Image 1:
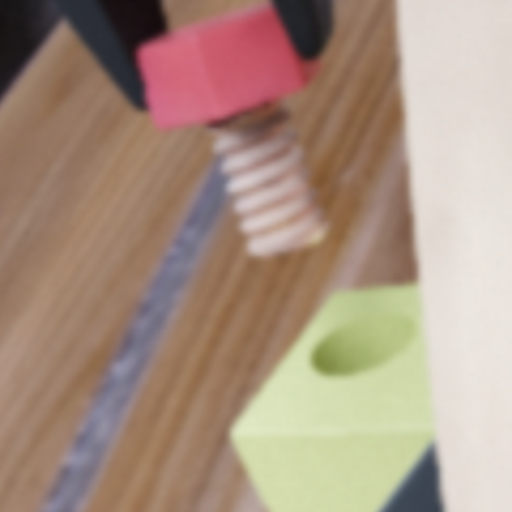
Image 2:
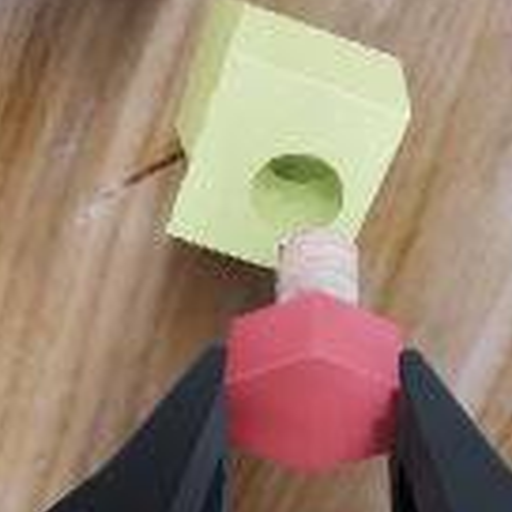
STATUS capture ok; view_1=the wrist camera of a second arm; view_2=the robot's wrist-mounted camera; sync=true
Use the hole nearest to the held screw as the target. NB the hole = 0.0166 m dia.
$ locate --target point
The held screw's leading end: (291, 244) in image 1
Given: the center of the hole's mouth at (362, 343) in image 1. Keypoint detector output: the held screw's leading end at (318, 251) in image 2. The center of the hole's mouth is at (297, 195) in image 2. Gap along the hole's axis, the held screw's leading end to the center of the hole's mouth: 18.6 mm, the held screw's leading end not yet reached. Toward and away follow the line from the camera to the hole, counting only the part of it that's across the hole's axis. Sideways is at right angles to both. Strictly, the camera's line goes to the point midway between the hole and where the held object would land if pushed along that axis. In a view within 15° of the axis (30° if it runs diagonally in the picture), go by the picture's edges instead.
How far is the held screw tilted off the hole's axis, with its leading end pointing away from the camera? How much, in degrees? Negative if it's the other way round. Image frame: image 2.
-8
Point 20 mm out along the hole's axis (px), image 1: (314, 227)
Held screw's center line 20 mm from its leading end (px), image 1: (245, 112)
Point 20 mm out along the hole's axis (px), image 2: (292, 257)
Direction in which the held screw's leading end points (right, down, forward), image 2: [0.00, -0.51, 0.86]
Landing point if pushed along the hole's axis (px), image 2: (320, 194)
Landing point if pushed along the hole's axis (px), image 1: (337, 351)

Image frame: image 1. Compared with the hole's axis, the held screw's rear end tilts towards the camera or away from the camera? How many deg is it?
8° away

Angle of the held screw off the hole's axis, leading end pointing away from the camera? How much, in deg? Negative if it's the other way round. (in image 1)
-8
